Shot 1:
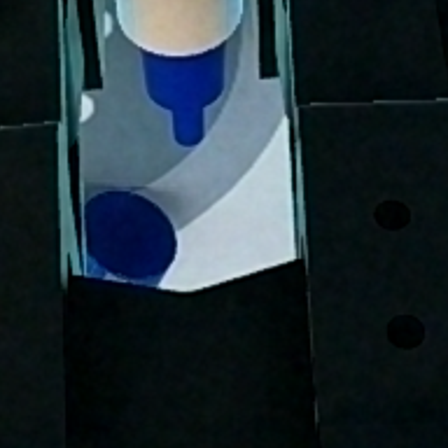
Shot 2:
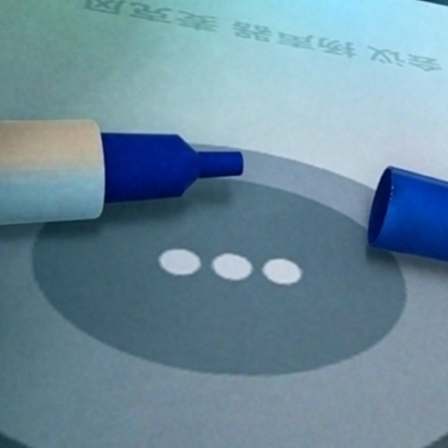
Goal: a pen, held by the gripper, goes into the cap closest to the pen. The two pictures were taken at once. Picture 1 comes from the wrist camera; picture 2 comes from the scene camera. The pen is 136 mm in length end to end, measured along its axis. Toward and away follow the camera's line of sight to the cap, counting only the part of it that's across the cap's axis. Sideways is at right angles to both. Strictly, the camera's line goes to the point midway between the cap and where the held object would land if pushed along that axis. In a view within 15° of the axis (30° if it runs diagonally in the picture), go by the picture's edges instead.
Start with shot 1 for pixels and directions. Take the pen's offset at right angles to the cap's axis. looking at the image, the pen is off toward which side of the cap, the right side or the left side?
the right side
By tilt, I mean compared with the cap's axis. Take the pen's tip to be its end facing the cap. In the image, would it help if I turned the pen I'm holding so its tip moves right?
No
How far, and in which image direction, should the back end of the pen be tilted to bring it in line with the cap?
20.4° to the right
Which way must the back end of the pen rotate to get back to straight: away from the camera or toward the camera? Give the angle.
Away from the camera, 8.6°
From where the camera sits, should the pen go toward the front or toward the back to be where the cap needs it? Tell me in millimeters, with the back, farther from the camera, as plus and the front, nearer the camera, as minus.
+1.8 mm
